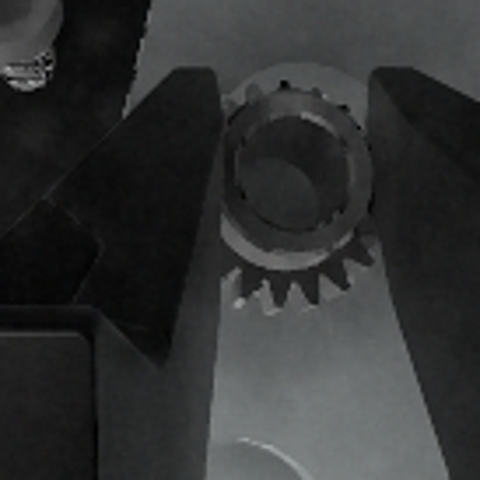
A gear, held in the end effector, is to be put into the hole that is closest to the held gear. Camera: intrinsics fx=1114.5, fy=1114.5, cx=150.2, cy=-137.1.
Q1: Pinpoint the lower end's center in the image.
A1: [271, 205]
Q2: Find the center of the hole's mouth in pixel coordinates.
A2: [305, 155]
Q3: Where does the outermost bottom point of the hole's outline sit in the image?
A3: [312, 255]
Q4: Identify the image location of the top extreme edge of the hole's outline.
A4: [299, 61]
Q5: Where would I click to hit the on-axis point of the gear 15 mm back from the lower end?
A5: [287, 181]
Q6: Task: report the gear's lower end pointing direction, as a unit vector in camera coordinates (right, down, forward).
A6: [-0.01, 0.44, 0.90]
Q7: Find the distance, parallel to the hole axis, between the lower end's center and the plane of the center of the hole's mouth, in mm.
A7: Can't tell exactly from nearly end-on: probably 10 to 25 mm. A side view would settle it.
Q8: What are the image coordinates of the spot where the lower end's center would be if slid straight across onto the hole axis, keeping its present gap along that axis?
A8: [320, 128]
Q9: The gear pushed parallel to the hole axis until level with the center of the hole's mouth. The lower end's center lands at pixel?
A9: [260, 226]
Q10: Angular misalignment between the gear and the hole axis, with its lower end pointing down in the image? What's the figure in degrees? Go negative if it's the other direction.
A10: -1
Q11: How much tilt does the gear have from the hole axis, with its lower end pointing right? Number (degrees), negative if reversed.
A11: -1
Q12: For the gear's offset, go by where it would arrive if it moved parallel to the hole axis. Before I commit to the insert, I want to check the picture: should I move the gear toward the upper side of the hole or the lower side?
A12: Move it toward the upper side in the picture.
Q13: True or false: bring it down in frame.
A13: False
